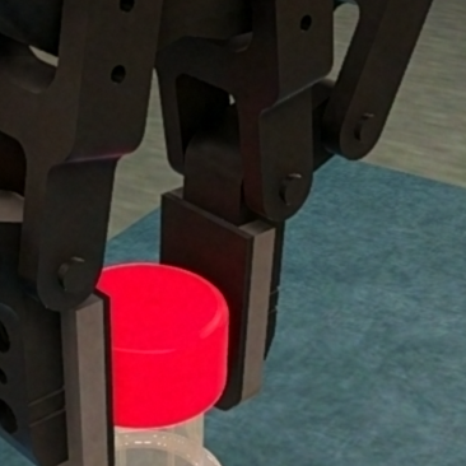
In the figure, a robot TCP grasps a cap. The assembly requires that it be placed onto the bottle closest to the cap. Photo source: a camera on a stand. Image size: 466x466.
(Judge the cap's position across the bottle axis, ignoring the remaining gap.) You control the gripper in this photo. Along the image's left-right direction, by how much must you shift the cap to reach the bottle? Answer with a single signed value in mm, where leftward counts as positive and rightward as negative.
+1 mm
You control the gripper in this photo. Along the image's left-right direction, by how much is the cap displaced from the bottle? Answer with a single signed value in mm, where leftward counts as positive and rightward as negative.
-1 mm
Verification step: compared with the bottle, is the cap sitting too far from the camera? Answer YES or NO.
YES
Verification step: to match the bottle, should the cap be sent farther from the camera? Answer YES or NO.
NO
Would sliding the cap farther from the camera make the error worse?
Yes
